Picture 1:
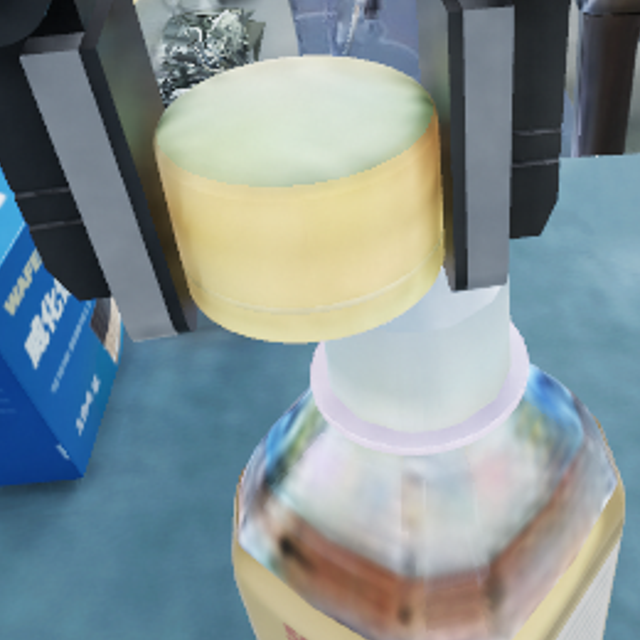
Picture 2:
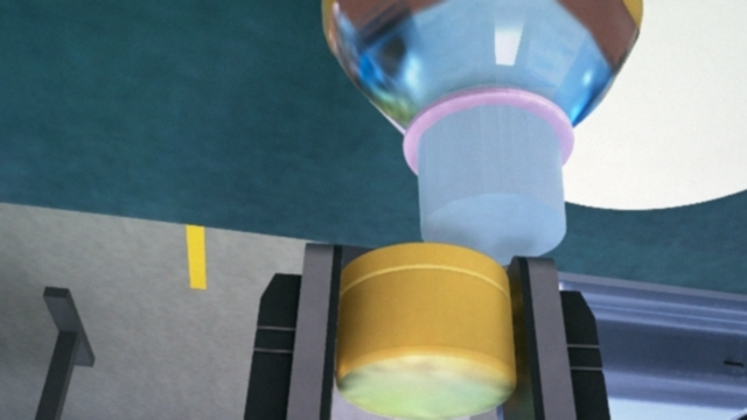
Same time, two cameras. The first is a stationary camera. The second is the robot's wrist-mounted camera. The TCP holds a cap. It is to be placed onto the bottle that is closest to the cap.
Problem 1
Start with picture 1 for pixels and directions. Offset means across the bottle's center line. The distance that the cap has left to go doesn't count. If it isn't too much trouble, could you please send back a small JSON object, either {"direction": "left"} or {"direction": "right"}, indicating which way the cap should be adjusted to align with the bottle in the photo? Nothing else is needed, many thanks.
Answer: {"direction": "right"}
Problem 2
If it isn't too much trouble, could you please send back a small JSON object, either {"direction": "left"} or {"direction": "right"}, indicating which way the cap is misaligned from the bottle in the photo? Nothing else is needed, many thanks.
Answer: {"direction": "left"}
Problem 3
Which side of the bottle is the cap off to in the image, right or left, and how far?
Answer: Left, 12 mm
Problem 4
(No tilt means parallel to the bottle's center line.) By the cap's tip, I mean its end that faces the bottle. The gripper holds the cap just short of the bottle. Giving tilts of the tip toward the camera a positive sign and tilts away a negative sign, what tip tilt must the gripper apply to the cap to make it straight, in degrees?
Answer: -1.6°
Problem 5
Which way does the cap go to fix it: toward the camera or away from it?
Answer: Away from the camera, 7 mm.
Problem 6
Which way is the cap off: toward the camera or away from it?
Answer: Toward the camera, 7 mm.
